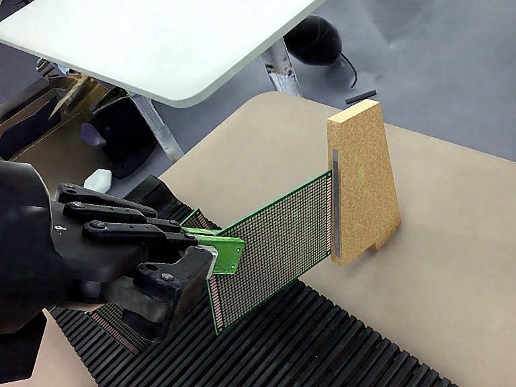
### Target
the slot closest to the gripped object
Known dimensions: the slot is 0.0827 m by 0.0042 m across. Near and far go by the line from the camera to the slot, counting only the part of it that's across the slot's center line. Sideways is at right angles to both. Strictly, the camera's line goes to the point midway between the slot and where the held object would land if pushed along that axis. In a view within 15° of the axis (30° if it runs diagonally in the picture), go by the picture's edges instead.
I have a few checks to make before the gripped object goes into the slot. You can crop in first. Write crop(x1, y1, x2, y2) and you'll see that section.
crop(160, 120, 370, 330)
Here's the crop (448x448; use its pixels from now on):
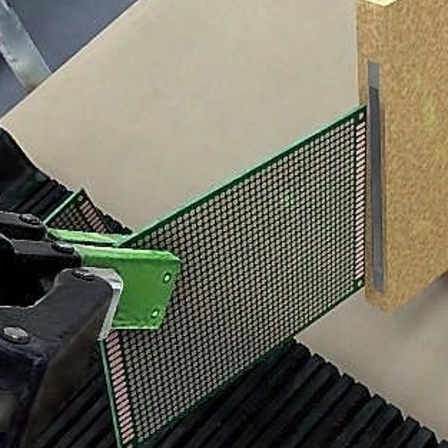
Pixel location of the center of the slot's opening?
[376, 185]
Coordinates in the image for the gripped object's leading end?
[364, 199]
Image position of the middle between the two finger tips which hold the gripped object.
[150, 282]
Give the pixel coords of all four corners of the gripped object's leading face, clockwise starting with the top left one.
[363, 103], [367, 104], [365, 285], [362, 283]
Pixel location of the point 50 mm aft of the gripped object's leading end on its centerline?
[269, 261]
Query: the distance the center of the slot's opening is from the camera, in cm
36.9 cm
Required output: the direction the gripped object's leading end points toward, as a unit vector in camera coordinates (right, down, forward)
[0.74, -0.40, 0.55]
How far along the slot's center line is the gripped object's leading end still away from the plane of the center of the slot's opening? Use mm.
5 mm
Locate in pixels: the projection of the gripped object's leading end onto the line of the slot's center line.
[366, 192]
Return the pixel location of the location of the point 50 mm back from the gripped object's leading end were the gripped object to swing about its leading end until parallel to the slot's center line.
[267, 265]
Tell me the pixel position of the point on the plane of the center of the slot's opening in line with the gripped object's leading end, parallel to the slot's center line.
[374, 192]
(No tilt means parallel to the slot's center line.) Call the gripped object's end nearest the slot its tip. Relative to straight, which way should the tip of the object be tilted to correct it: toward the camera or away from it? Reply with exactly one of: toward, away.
toward
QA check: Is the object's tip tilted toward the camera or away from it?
The tip is tilted 3° away from the camera.
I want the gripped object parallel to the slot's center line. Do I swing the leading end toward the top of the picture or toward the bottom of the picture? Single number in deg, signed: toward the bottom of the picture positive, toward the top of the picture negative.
-1
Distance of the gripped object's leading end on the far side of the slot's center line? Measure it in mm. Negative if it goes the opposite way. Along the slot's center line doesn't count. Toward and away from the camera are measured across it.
3
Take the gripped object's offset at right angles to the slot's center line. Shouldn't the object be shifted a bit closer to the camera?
Yes
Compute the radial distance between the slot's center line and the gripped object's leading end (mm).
4 mm
